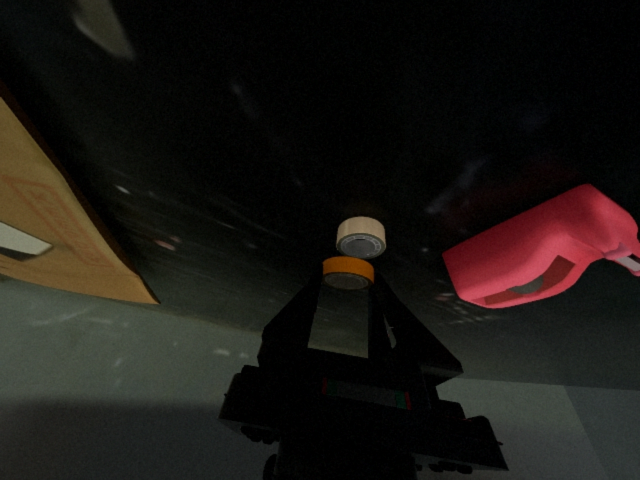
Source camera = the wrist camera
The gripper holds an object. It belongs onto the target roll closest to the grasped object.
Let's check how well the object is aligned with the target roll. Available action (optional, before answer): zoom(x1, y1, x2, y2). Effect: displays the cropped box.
zoom(280, 190, 410, 320)
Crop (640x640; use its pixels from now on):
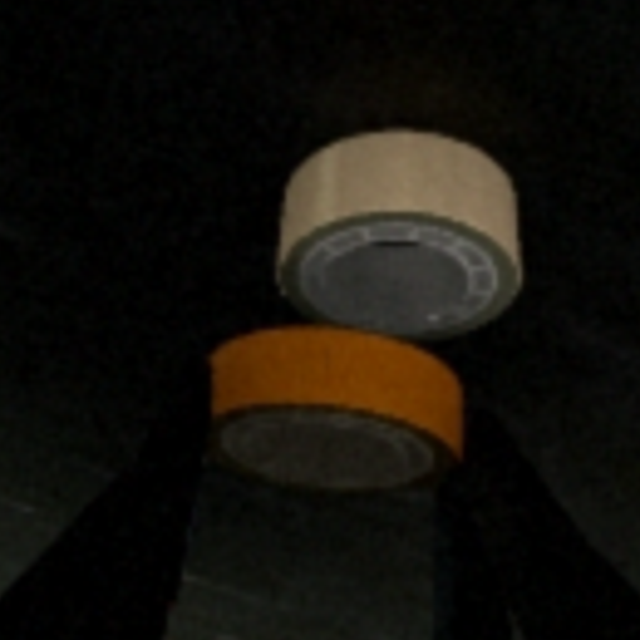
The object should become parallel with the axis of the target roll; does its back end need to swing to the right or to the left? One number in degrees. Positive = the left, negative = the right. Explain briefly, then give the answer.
Leading end at [330, 383]
10 mm back along its center line: [326, 439]
If it were straight, that would be at [327, 438]
The difference has a component of 1.3 px to the left
At about 6.15 px/mm, that's 1.3 / 6.15 = 0.2 mm
Its back end leans asin(0.2 / 10) = 1° that way, so its leading end points to the right
=> -1
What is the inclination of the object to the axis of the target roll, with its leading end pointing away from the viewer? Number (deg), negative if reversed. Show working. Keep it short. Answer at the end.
Leading end at [330, 383]
10 mm back along its center line: [326, 439]
If it were straight, that would be at [327, 438]
The difference has a component of 2.1 px away from the viewer
At about 2.63 px/mm, that's 2.1 / 2.63 = 0.8 mm
Its back end leans asin(0.8 / 10) = 5° that way, so its leading end points toward the viewer
=> -5
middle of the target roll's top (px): [395, 282]
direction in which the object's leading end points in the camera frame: [0.14, -0.85, 0.51]
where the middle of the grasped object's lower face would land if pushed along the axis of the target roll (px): [336, 288]
